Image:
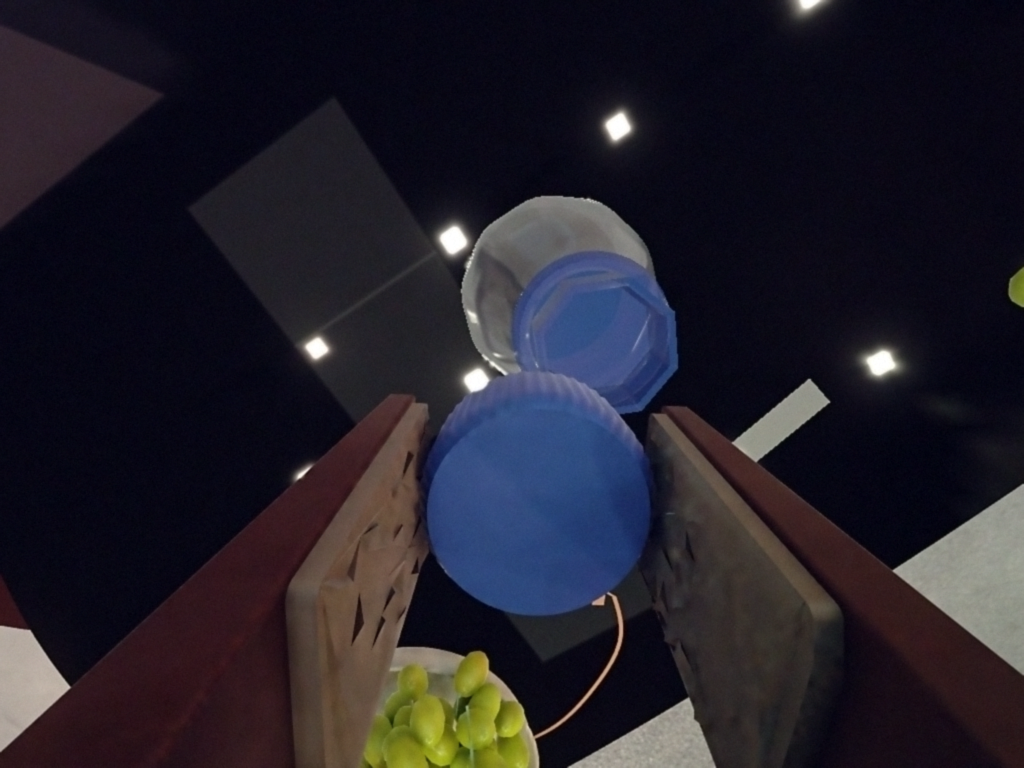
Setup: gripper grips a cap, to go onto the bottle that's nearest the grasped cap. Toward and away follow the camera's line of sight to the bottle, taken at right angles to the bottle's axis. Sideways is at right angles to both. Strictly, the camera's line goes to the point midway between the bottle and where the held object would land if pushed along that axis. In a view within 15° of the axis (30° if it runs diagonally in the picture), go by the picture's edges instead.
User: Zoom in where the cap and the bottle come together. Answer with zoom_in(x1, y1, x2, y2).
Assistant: zoom_in(240, 70, 800, 630)
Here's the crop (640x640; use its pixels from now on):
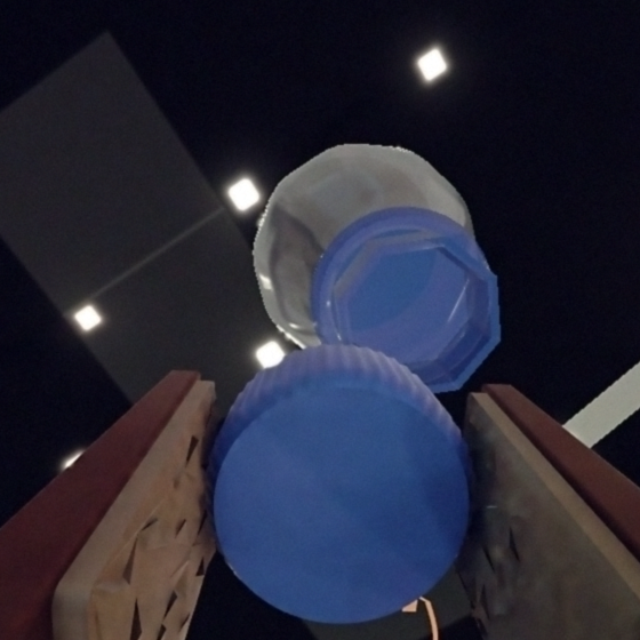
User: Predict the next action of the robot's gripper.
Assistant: Swing the cap's tail end 5 degrees further from the camera, pivoting on its leading end. Shift the cap 18.0 mm to the right and 9.4 mm nearer to the camera. Then guide it straight on.
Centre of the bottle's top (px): (420, 321)
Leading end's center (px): (334, 454)
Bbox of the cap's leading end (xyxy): [221, 343, 447, 556]
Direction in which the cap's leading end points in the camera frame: [0.00, -0.20, 0.98]
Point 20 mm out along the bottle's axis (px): (456, 360)
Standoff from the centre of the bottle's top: 11.9 mm
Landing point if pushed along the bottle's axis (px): (330, 419)
